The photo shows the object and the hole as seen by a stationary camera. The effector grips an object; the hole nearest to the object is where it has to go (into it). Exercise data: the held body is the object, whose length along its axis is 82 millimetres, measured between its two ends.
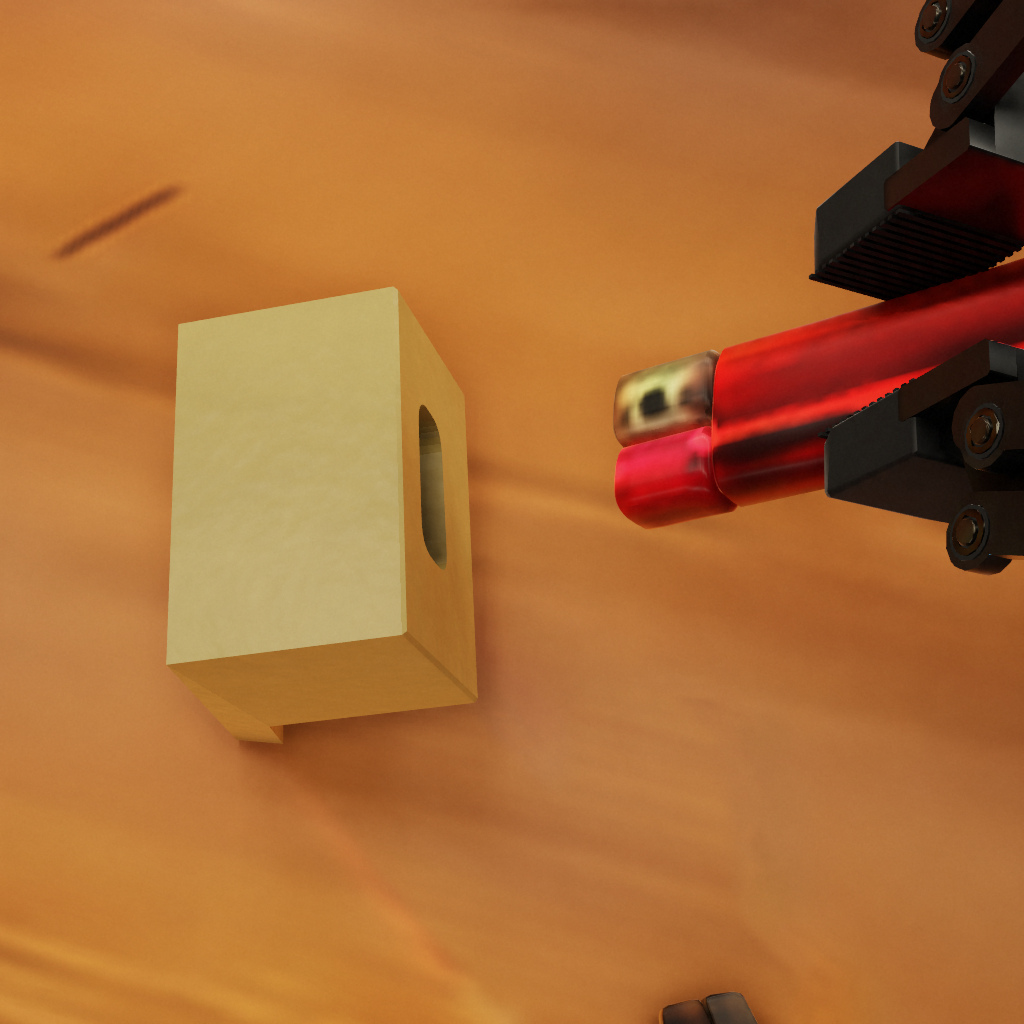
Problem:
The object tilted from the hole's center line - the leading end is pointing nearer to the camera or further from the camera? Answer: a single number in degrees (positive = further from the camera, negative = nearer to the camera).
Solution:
26
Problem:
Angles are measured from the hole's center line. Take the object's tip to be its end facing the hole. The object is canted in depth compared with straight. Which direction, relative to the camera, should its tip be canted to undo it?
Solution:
Toward the camera
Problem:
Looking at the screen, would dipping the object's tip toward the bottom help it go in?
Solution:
No
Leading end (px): (627, 453)
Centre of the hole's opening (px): (432, 486)
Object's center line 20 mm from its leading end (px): (754, 420)
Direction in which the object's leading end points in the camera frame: [-0.77, 0.19, 0.61]
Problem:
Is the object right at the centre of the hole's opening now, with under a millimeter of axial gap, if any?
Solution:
No
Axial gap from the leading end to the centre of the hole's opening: 28 mm
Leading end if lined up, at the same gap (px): (628, 457)
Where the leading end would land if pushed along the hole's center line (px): (432, 482)
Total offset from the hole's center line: 1 mm
